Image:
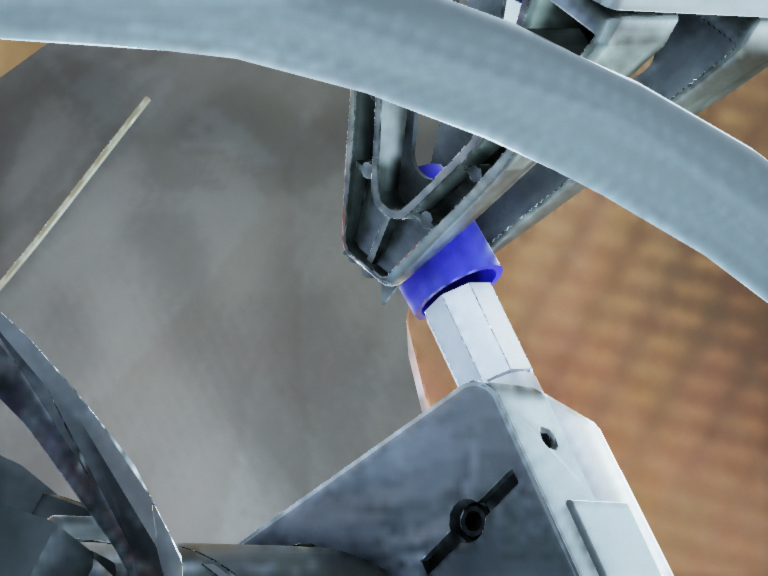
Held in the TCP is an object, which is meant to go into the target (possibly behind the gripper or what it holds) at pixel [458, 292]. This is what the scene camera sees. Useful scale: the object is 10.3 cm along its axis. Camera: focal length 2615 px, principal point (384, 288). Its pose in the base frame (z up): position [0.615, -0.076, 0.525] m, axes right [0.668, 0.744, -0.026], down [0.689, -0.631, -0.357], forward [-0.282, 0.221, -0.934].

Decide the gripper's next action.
Swing the object's tail end 3 degrees right and 8 degrees to the far side, pivoting on its leading end. Move the object 0.9 mm right and 1.3 mm to the far side. Then slide it straight in.
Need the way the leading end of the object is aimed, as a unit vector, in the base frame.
[-0.94, 0.32, -0.08]
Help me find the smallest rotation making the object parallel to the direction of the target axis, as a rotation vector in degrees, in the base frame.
[2, 7, 5]
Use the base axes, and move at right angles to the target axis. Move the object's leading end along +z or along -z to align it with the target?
-z
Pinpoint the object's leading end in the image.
(458, 302)
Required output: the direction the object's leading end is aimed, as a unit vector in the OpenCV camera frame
[-0.39, -0.82, 0.42]
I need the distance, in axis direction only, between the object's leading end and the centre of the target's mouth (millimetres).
2.0
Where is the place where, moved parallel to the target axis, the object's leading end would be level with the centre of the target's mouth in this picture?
(453, 293)
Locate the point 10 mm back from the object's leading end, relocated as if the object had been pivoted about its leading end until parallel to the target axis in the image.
(485, 350)
